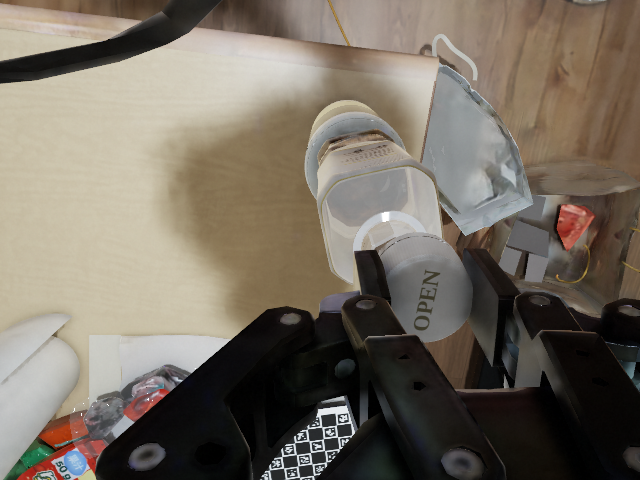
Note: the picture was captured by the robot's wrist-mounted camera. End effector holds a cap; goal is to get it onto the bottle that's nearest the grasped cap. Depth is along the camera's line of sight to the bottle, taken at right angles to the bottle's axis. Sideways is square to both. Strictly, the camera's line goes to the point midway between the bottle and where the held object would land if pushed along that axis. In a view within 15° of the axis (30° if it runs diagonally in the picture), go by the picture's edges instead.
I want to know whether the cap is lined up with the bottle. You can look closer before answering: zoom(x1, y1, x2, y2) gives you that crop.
zoom(350, 170, 510, 330)
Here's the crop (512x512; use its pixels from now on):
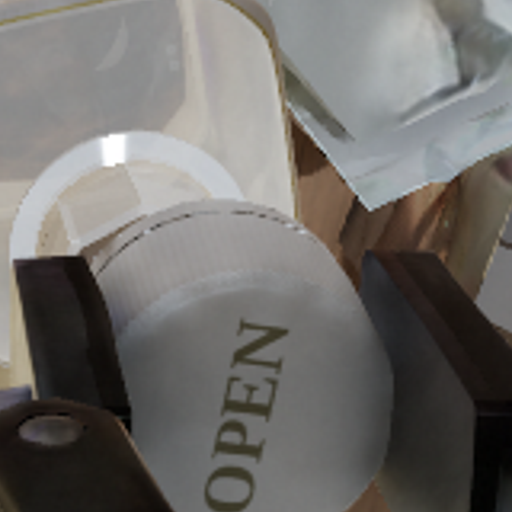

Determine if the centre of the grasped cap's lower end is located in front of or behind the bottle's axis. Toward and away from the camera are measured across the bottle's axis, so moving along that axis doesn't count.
in front

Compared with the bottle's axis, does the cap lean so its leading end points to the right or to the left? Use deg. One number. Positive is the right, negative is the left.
0.4
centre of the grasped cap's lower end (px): (209, 336)
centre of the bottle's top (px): (152, 302)
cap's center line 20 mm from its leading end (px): (244, 412)
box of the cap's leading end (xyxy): [64, 198, 353, 466]
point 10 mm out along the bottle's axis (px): (165, 332)
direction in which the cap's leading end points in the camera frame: [0.01, -0.30, 0.95]
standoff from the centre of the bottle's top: 0.024 m
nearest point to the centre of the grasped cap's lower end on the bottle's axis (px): (184, 380)
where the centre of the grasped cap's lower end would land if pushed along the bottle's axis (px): (174, 263)
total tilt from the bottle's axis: 0.7°
